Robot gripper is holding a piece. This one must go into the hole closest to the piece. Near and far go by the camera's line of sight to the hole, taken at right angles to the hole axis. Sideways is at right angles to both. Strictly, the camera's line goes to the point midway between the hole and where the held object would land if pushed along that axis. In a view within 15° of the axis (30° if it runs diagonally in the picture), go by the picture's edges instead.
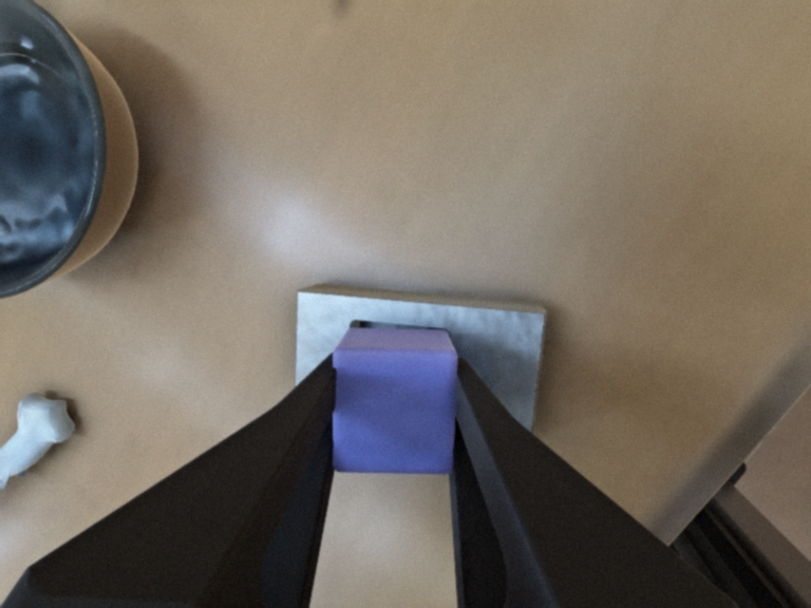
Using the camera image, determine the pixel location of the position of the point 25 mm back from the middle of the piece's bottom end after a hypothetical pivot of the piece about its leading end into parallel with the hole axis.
(375, 412)

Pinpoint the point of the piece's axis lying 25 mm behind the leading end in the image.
(394, 412)

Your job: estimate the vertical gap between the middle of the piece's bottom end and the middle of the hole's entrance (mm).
3 mm

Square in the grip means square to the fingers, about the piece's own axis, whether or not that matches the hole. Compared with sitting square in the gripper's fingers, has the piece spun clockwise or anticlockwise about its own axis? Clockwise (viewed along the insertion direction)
anticlockwise

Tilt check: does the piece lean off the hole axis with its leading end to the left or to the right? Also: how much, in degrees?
left, 8°

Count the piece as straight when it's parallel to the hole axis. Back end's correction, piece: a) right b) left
b

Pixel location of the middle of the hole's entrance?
(396, 376)

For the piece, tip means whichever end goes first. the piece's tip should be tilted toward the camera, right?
yes

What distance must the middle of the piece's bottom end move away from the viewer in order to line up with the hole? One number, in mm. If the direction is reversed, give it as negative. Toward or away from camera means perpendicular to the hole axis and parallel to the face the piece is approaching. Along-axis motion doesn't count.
0

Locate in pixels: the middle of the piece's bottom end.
(396, 379)

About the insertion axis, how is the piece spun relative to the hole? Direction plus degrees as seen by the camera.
CCW 2°

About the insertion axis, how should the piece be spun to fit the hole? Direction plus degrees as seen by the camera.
CW 2°

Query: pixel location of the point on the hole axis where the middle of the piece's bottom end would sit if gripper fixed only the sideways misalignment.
(394, 380)

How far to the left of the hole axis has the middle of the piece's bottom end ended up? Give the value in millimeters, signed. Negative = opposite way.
0

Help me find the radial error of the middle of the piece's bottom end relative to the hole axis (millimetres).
1 mm
